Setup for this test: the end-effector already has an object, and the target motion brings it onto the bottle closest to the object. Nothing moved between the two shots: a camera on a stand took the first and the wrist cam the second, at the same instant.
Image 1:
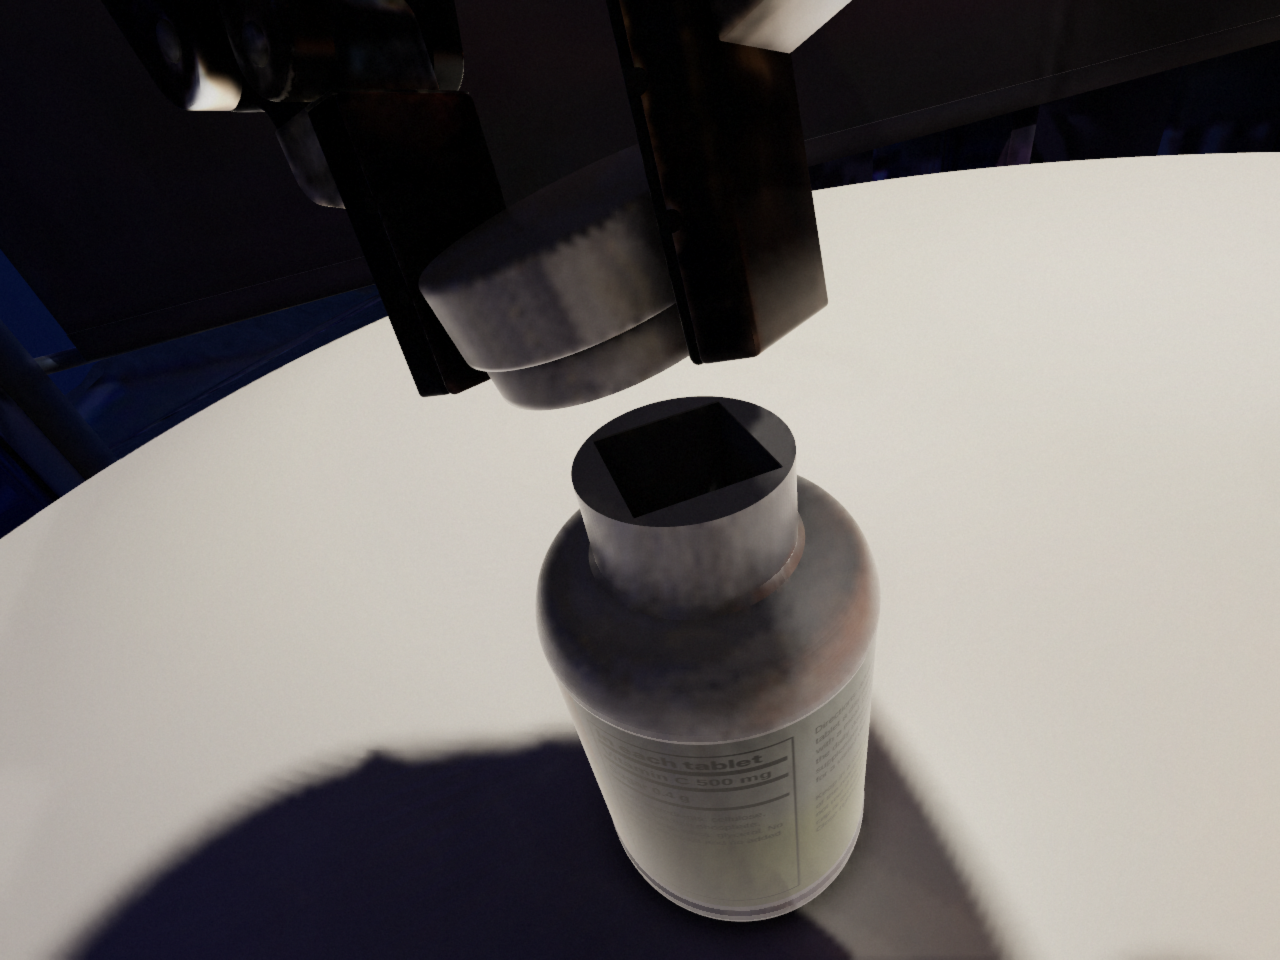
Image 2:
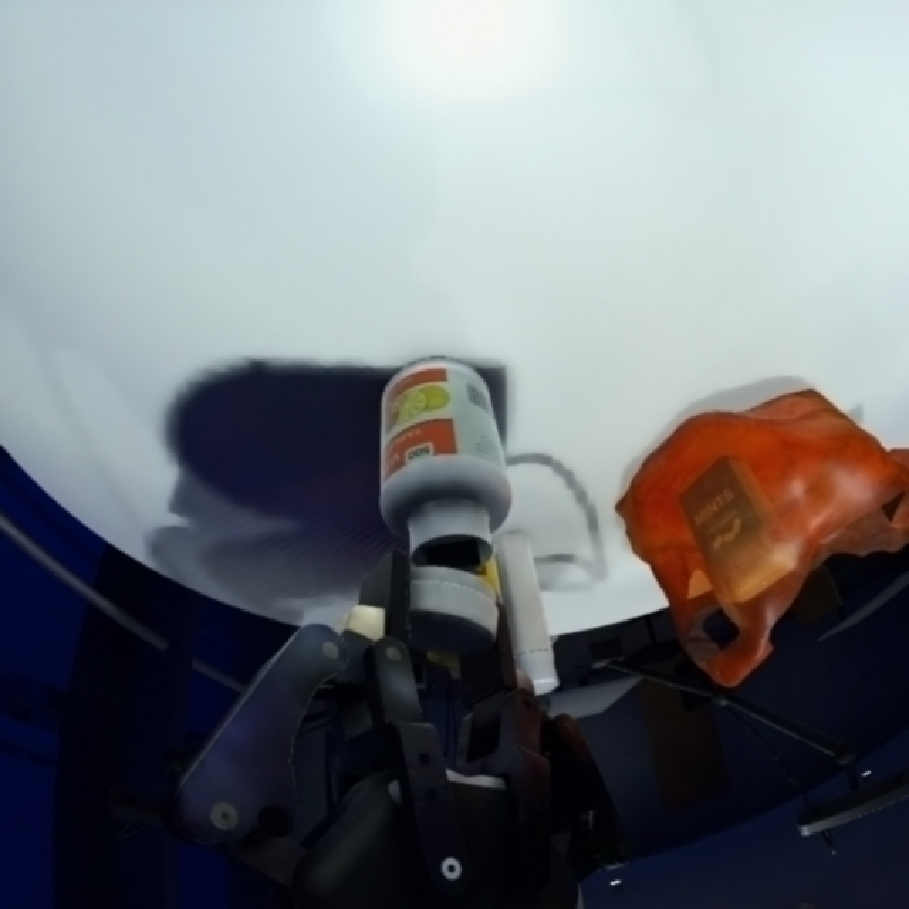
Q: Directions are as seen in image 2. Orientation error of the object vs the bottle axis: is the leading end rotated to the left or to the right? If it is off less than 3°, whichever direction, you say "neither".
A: right
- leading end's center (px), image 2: [444, 592]
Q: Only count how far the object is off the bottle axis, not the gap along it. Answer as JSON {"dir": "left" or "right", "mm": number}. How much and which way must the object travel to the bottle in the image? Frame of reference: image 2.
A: {"dir": "right", "mm": 4}
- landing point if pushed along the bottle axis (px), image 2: [440, 550]
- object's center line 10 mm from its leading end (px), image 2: [440, 617]
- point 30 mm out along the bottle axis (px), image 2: [460, 627]
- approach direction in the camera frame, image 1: [0.17, 0.79, 0.58]
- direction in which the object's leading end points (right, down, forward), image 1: [0.40, 0.74, 0.54]
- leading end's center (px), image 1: [621, 327]
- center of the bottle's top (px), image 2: [452, 556]
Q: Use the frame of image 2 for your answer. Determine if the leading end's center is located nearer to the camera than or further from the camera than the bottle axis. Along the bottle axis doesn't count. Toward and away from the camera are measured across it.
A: nearer
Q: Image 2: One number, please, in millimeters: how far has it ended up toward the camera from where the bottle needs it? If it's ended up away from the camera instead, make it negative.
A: +6 mm
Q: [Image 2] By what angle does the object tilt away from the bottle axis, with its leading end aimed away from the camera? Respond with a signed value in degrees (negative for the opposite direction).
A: 3.4
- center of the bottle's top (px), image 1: [680, 452]
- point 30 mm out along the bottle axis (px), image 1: [646, 237]
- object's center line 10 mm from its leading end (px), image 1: [588, 256]
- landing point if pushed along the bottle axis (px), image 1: [644, 440]
